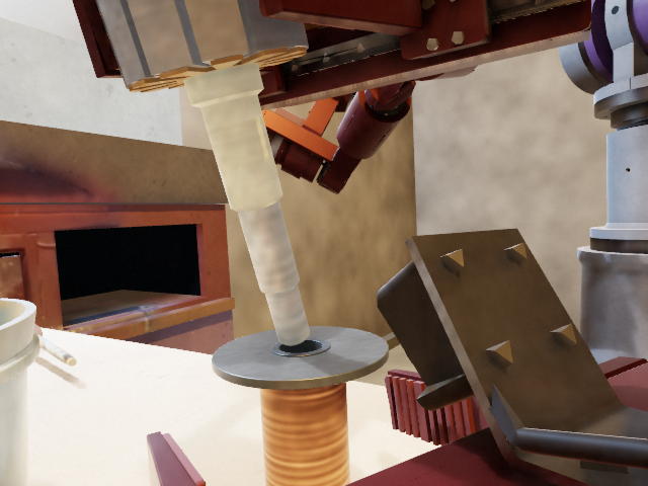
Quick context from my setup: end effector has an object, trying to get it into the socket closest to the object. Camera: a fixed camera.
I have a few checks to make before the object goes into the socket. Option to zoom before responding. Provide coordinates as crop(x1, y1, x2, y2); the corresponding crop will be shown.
crop(220, 250, 360, 390)
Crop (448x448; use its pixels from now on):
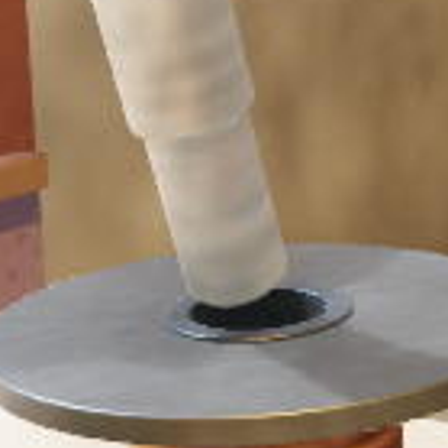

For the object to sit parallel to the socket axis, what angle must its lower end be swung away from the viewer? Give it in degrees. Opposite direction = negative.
-15

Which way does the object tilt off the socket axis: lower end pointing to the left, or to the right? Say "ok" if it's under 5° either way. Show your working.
Lower end at [240, 283]
20 mm back along its center line: [189, 99]
If it were straight, that would be at [229, 78]
The difference has a component of 40.1 px to the left
At about 10.56 px/mm, that's 40.1 / 10.56 = 3.8 mm
Its back end leans asin(3.8 / 20) = 11° that way, so its lower end points to the right
=> Right

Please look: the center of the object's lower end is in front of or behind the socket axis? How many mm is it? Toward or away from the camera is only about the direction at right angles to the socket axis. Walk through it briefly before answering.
Lower end at [240, 283], socket at [258, 308]
Gap along the axis ≈ 3.4 mm
Pushed straight in, it lands at [241, 317]
Its miss has a component of 7.7 px toward the viewer
Scale that way ≈ 2.99 px/mm
Offset = 7.7 / 2.99 = 2.6 mm
=> 2.6 mm in front
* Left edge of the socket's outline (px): [189, 313]
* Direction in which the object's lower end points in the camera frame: [0.22, 0.92, 0.33]
